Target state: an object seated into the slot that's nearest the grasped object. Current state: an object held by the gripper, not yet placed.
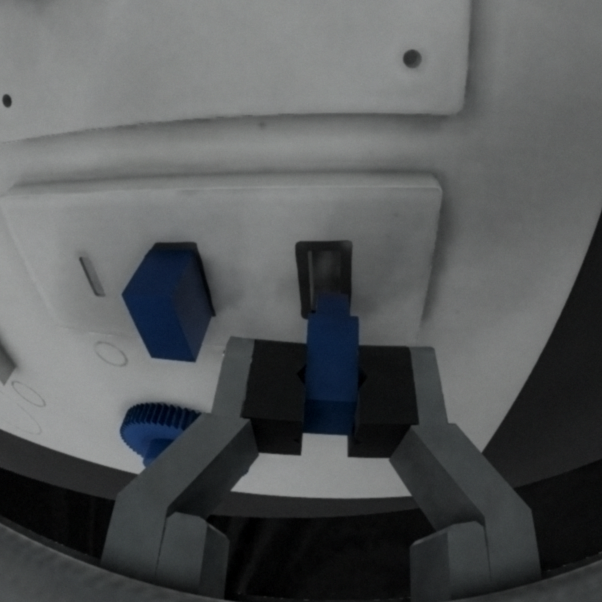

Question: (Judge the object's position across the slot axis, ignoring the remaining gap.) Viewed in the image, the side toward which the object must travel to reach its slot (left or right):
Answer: Left
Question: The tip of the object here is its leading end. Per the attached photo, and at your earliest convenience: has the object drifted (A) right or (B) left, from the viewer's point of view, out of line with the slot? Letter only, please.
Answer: A
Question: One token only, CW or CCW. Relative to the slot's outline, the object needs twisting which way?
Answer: CCW
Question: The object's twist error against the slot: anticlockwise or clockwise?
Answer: The twist error is clockwise.
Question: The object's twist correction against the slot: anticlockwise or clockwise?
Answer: The twist correction is anticlockwise.
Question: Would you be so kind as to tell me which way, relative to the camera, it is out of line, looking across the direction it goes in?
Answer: Away from the camera
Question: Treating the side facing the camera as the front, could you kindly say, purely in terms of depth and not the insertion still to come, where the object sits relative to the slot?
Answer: Behind it
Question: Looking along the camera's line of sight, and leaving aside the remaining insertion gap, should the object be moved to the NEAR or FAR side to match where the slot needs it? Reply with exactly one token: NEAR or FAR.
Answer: NEAR
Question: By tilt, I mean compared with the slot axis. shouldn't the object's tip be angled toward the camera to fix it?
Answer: yes
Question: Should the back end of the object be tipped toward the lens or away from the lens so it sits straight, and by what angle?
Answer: Away from the lens, 9°
